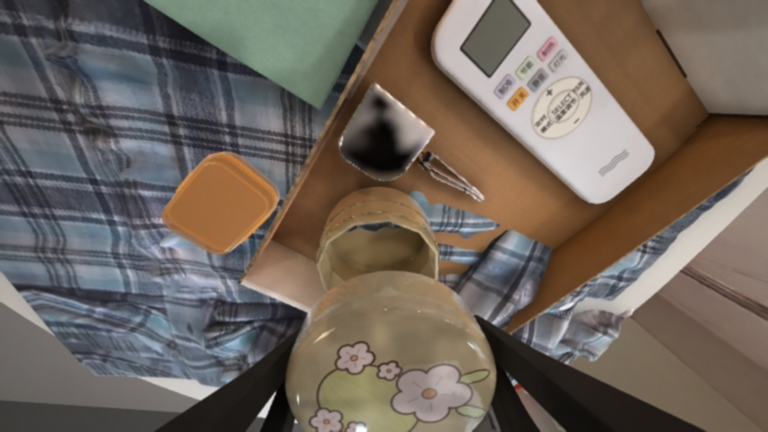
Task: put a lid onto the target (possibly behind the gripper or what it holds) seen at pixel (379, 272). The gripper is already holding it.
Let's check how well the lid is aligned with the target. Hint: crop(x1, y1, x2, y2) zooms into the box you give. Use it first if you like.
crop(270, 152, 550, 432)
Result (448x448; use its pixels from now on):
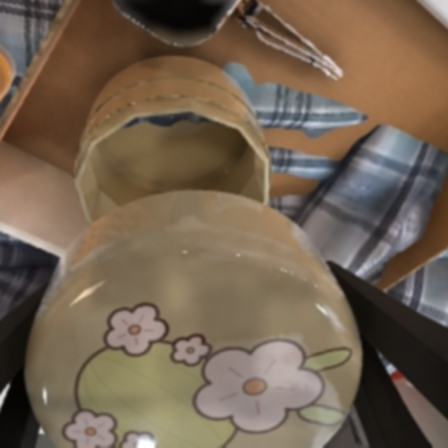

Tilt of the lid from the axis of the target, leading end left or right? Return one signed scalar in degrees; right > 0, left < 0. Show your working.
Leading end at (191, 317)
20 mm back along its center line: (196, 398)
If it were straight, that would be at (197, 410)
The difference has a component of 0.5 px left
At about 4.74 px/mm, that's 0.5 / 4.74 = 0.1 mm
Its tail end leans asin(0.1 / 20) = 0° that way
Answer: 0

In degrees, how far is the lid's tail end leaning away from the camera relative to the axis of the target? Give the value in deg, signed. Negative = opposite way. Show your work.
If it were straight, the lid would be seen about 59° from end-on
It's seen about 47° from end-on
Its tail end leans 59 - 47 = 12° closer to the camera, so its leading end points farther from the camera
Answer: -12

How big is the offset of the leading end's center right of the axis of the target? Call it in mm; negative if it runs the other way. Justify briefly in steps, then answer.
Leading end at (191, 317), target at (174, 192)
Gap along the axis ≈ 41.0 mm
Pushed straight on, it lands at (183, 203)
Its miss has a component of 8.6 px right
Scale that way ≈ 2.81 px/mm
Offset = 8.6 / 2.81 = 3.1 mm
Answer: 3.1

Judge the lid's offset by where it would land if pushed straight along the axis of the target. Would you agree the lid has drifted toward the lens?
No

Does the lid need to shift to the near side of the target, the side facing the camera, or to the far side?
near
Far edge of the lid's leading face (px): (196, 418)
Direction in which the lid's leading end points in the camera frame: [-0.03, -0.29, 0.96]
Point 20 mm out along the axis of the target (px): (176, 238)
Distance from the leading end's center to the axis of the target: 6.3 mm
